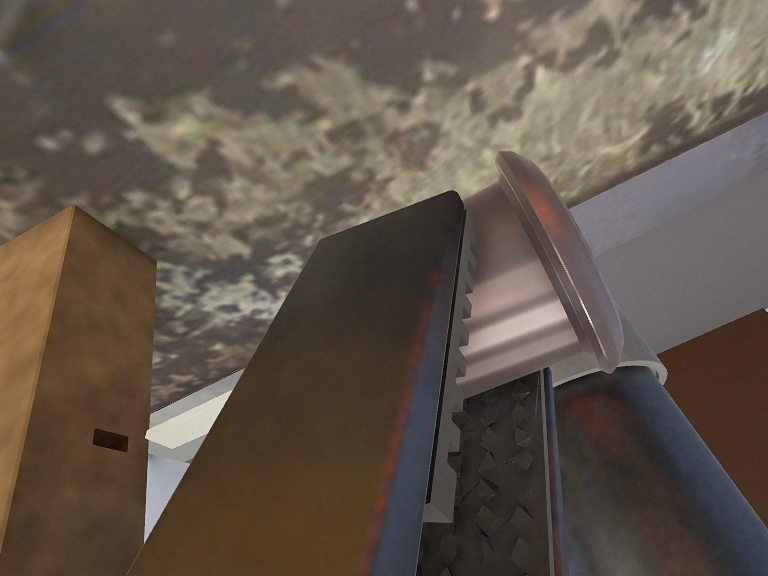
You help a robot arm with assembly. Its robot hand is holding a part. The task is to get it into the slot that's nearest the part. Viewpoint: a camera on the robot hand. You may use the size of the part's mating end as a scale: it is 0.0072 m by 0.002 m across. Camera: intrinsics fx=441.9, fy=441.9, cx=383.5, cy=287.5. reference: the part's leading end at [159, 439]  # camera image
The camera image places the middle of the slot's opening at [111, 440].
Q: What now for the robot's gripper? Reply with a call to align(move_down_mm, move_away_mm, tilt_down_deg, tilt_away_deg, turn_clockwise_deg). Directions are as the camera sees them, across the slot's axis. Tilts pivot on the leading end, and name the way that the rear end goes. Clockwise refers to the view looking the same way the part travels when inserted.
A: align(-4.3, 0.3, 0, 9, -10)
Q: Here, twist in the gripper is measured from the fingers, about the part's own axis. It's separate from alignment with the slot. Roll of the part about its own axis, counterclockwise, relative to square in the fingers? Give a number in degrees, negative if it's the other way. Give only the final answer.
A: 9
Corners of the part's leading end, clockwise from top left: [146, 429], [174, 441], [172, 449], [144, 438]
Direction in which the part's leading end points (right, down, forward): [-0.86, 0.43, 0.29]
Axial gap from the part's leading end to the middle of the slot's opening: 11 mm
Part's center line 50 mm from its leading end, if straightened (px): [363, 346]
